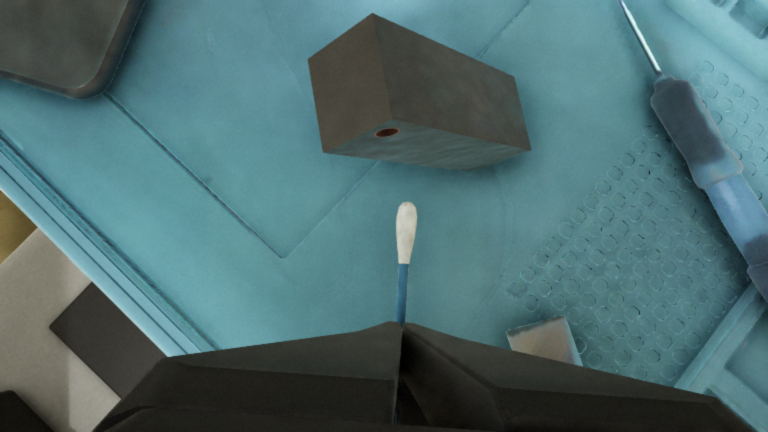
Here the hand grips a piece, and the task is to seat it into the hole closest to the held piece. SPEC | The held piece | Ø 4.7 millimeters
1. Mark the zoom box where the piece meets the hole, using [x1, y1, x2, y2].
[240, 80, 510, 350]
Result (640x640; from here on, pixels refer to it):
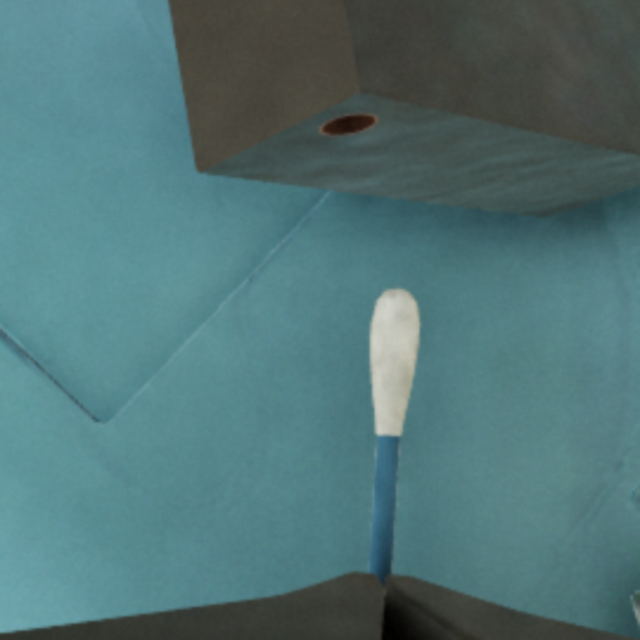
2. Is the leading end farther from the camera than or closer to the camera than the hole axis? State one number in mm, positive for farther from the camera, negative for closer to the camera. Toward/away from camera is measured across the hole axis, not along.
-2.0
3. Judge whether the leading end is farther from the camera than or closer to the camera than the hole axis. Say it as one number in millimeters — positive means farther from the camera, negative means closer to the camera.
-2.0
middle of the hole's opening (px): x=348, y=124
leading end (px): x=397, y=288
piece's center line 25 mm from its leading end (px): x=381, y=547
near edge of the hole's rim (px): x=346, y=116
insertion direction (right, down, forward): [-0.18, -0.97, 0.16]
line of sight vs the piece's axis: 78°
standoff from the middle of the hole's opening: 18.1 mm
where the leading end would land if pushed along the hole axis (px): x=364, y=115
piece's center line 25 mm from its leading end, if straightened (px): x=446, y=543
